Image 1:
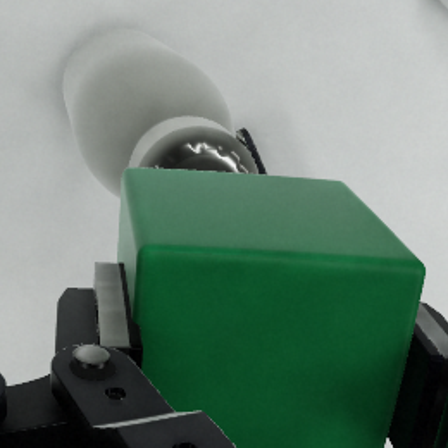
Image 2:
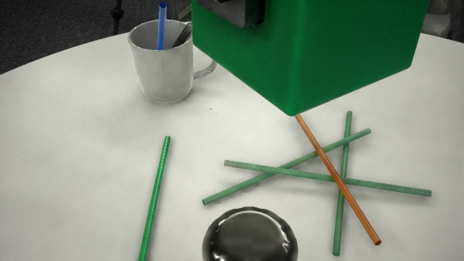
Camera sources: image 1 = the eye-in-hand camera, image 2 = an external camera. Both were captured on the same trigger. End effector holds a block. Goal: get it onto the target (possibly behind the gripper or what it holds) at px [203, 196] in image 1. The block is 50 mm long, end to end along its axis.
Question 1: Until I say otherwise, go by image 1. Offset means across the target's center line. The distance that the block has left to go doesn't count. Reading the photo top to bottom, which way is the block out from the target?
Toward the top

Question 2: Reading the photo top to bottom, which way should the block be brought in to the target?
Toward the bottom

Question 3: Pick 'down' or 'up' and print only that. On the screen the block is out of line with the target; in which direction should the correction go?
down

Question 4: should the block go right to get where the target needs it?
yes

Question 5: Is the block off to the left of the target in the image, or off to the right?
It's off to the left.

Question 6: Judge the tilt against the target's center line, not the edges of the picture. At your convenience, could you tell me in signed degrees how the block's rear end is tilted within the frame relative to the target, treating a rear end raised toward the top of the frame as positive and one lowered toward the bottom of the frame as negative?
-2°

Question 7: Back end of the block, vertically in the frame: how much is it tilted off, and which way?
2°, down

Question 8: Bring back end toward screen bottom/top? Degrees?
Toward screen top, 2°

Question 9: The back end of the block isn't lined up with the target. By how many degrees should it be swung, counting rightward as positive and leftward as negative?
+3°
